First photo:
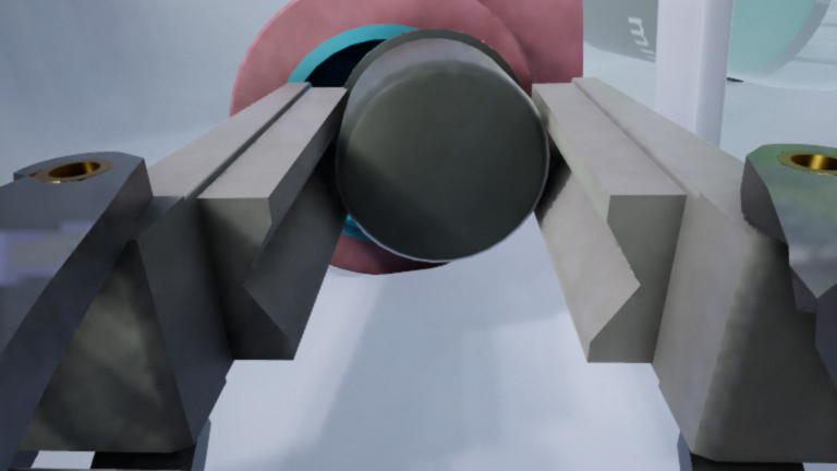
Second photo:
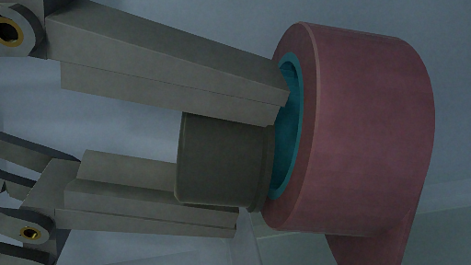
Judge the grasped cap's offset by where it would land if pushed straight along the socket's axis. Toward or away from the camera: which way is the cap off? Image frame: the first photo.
Toward the camera
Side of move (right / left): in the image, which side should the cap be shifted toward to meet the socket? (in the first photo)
Left
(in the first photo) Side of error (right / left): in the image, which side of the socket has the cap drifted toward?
Right
